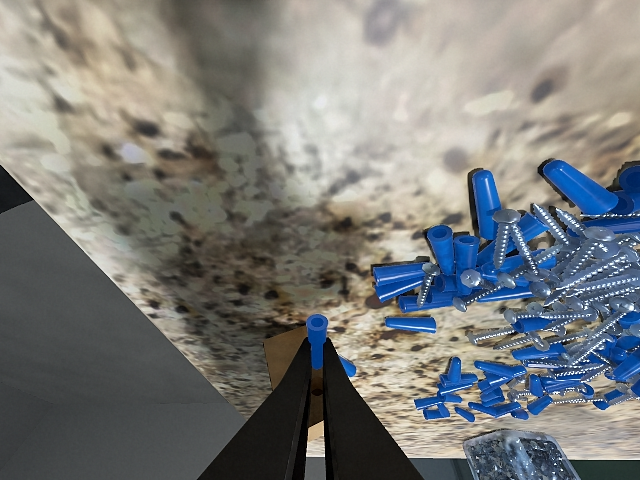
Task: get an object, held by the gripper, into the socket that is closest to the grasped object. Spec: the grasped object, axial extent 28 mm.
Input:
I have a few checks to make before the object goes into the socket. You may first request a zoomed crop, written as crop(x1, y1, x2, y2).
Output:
crop(270, 310, 380, 420)
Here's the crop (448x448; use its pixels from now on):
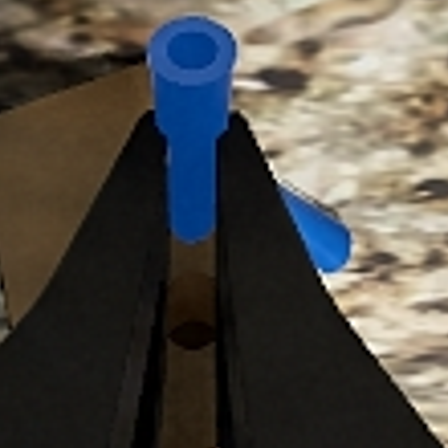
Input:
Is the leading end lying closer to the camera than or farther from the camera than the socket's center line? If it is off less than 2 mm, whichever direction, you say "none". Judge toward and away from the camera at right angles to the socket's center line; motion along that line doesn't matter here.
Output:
farther
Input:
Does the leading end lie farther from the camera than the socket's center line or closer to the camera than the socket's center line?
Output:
farther
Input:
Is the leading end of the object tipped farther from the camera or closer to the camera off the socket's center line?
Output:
closer
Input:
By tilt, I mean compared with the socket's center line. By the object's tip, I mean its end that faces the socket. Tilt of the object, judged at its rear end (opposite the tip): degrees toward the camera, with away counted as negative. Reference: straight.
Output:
-12°
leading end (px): x=191, y=226
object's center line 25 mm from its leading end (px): x=192, y=70
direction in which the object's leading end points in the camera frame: [-0.01, 0.90, 0.43]
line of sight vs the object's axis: 35°
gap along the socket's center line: 16.7 mm
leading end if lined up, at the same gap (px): x=194, y=253
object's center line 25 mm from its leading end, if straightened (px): x=192, y=116
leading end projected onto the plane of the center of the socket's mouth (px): x=191, y=283
